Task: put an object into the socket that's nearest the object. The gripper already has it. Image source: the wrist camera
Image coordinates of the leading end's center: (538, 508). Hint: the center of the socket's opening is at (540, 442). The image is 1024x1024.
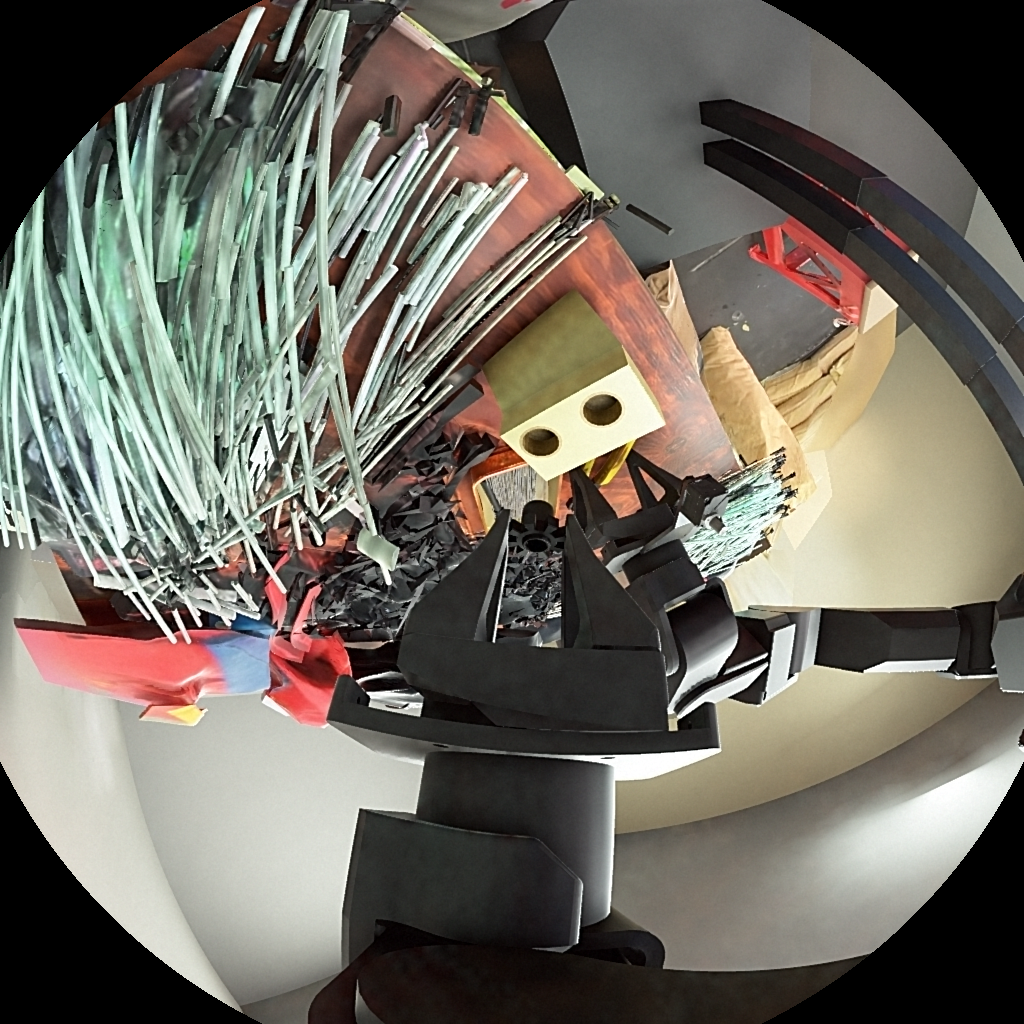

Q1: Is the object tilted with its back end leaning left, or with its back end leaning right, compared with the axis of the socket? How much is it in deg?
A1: Left, 1°
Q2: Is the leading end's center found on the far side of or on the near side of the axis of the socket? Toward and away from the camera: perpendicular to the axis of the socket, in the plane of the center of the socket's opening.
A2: Far side
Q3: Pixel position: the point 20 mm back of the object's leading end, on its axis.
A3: (536, 545)
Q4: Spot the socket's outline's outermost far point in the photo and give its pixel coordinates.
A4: (540, 456)
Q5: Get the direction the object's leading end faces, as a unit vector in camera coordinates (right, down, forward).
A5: [0.09, -0.78, 0.62]
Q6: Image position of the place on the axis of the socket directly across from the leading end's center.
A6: (539, 495)
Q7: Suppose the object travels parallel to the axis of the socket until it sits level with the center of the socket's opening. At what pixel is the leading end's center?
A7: (539, 455)
